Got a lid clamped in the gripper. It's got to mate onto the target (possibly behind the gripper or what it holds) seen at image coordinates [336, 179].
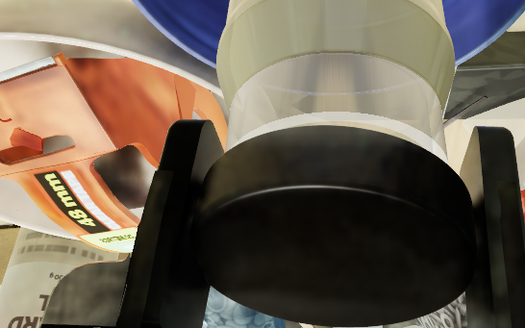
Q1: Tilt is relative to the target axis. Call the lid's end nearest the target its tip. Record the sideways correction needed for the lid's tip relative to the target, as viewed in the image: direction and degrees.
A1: Left, 4°
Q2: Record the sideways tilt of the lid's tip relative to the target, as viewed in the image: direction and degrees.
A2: Right, 4°
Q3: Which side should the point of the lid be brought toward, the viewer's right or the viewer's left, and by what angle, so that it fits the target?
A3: The viewer's left, 4°
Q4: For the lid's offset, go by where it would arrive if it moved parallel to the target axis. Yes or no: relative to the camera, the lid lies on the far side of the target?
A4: Yes
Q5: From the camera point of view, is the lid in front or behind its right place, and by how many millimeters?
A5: Behind, 6.8 mm
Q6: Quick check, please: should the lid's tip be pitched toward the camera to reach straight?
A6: Yes
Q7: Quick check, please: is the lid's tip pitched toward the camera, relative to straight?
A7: No
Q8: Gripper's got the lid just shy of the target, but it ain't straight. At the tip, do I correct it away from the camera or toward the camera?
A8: Toward
